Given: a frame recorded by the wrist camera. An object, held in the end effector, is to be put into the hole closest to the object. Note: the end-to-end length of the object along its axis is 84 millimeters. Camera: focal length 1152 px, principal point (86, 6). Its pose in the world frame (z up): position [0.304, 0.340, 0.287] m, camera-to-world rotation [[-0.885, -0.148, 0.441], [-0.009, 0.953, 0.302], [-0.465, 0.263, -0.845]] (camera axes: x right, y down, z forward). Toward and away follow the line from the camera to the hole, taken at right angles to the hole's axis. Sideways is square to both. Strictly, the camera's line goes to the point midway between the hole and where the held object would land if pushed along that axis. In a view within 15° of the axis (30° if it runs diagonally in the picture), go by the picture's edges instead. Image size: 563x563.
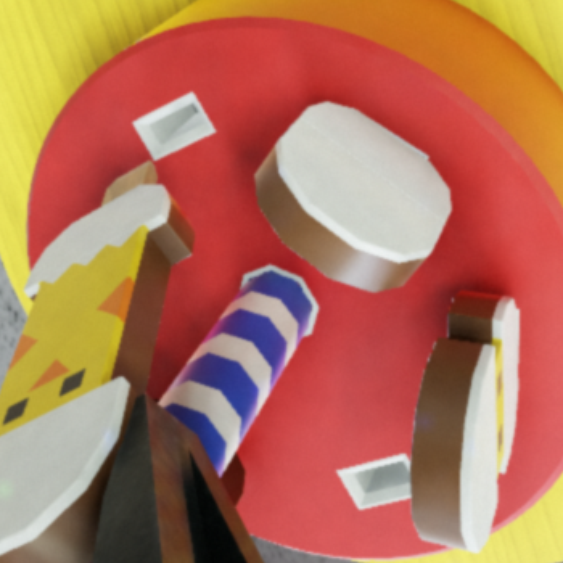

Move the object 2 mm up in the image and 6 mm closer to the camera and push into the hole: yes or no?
No. Tilt the object's tail end 15.6 deg up in the image and 8.4 deg farther from the camera, pivoting on its leading end. Then make that move, and push it straight in.
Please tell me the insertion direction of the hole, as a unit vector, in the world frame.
[0.00, 0.00, -1.00]
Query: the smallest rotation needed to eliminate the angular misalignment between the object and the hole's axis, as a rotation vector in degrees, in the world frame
[4, 17, 0]
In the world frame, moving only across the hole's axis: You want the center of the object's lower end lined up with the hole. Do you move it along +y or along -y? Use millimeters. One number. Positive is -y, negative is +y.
5
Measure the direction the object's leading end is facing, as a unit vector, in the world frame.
[0.29, -0.07, -0.95]
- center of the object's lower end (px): (135, 172)
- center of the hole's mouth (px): (173, 126)
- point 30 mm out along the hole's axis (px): (94, 195)
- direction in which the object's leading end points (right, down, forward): [0.18, -0.36, 0.91]
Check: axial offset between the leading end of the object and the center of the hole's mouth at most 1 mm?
no
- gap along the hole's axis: 10 mm
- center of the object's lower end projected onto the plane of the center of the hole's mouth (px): (158, 151)
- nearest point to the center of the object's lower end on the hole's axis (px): (150, 146)
